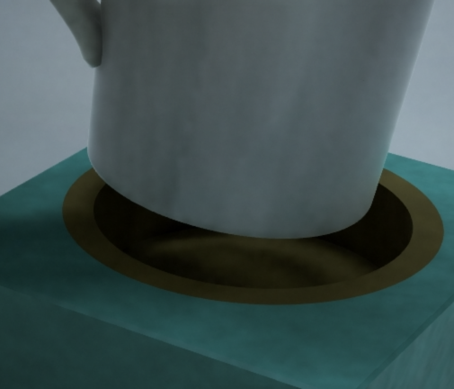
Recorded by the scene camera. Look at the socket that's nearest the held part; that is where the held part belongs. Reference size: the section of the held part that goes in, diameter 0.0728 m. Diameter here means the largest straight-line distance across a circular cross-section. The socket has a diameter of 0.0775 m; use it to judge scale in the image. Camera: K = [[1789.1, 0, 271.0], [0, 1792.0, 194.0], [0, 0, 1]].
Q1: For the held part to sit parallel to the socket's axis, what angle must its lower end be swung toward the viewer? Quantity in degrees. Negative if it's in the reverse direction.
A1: -1
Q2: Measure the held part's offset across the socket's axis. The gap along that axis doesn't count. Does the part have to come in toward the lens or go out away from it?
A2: in
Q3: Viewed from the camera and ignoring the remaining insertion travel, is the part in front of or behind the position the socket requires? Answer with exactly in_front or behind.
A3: behind
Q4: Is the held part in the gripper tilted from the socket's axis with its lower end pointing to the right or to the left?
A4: Left
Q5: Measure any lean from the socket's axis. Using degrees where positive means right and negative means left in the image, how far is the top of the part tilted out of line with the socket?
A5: 7°
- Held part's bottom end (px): [229, 173]
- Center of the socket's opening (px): [253, 213]
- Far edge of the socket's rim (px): [256, 149]
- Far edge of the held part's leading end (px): [233, 120]
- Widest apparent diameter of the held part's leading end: 289 px
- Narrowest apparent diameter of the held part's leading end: 114 px
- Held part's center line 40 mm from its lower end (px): [261, 18]
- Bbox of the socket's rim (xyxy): [93, 149, 412, 288]
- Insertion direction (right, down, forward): [-0.07, 0.90, 0.42]
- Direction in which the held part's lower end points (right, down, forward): [-0.19, 0.90, 0.40]
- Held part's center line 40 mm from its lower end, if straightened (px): [239, 17]
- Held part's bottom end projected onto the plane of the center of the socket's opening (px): [227, 206]
